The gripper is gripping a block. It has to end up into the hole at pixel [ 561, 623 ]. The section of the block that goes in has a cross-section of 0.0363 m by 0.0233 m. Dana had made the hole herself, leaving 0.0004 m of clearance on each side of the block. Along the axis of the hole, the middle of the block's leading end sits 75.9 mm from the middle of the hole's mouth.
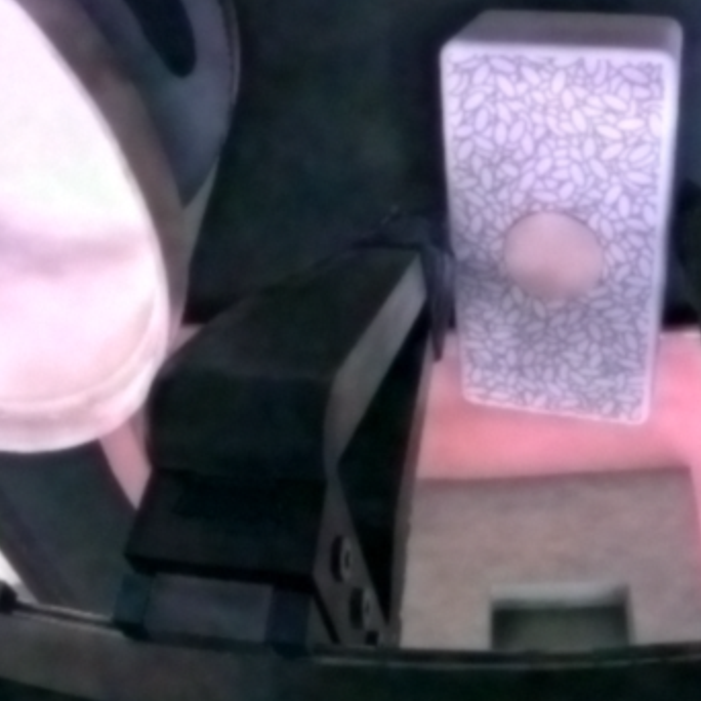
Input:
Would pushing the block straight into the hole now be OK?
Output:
Not yet. Swing the block's back end 9.7° towards the camera, pivoting on its leading end. Roll it 13.1° counterclockwise, as seen from its back end. Shift the block 18.6 mm towards the camera. Then slide it straight in.

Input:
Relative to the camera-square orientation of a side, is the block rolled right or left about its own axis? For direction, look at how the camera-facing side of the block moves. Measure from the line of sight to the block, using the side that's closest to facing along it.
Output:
Left

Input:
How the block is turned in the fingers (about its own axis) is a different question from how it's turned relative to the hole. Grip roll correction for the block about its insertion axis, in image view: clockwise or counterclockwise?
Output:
counterclockwise

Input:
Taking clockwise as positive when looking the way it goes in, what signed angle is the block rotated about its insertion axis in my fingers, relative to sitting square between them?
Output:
12.6°
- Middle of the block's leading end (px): (564, 380)
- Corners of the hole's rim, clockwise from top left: (488, 584), (629, 579), (638, 661), (487, 667)
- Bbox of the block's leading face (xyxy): [463, 337, 657, 428]
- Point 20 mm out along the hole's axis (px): (562, 590)
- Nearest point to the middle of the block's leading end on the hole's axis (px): (564, 455)
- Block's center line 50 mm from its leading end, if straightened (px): (566, 172)
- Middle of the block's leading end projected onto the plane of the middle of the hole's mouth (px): (561, 561)
